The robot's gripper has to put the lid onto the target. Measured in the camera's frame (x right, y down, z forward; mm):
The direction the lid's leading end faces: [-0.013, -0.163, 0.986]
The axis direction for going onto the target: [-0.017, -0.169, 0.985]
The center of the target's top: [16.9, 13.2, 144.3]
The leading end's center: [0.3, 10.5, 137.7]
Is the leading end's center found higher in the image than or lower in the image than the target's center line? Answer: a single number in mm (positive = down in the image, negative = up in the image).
-3.8
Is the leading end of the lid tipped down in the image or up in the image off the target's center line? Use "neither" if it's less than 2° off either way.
neither
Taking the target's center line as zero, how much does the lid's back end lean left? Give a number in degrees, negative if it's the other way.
0
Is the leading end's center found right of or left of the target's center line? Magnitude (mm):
16.7 mm left
